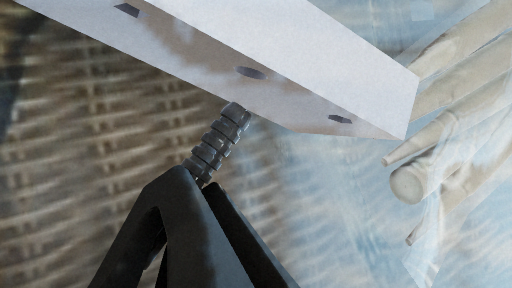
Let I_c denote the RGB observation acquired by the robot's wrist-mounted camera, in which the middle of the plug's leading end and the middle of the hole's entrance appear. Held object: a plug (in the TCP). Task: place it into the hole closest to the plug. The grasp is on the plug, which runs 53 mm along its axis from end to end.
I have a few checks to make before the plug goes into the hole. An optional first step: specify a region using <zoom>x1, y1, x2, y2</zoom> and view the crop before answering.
<zoom>140, 50, 340, 250</zoom>
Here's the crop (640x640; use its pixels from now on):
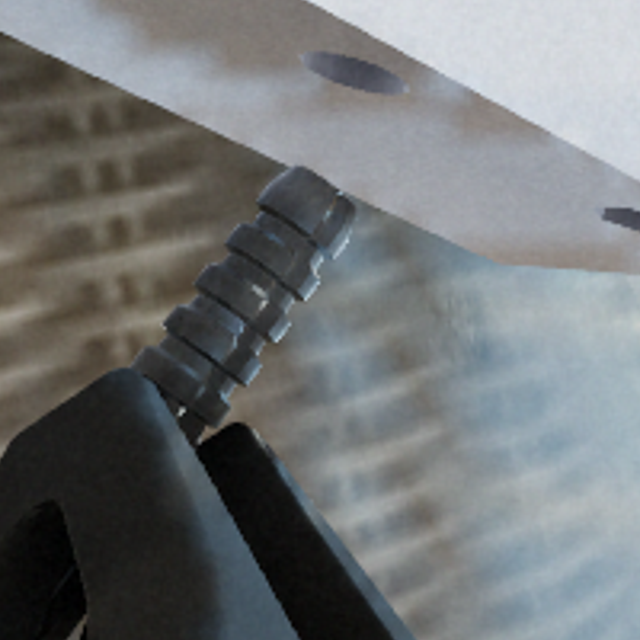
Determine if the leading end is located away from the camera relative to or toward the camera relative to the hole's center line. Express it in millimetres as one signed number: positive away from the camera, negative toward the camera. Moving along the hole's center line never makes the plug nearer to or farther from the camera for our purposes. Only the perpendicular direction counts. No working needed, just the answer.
2.9
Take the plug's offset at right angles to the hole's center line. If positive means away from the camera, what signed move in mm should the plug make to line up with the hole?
-2.9 mm
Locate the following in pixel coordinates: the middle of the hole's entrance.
(354, 73)
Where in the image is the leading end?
(328, 186)
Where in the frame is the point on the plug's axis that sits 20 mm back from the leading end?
(197, 364)
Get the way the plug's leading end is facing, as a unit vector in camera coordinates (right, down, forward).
[0.58, -0.80, 0.14]
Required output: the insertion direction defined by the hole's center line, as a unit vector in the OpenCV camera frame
[0.28, -0.95, 0.14]
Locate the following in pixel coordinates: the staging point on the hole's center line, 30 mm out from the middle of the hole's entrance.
(259, 393)
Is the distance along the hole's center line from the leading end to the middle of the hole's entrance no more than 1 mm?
no
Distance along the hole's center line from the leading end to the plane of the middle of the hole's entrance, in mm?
9.9 mm
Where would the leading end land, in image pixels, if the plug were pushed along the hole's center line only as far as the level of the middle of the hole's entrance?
(358, 83)
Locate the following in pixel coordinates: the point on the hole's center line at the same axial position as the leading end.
(323, 177)
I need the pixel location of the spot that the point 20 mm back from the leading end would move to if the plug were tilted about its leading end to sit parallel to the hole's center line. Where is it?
(265, 397)
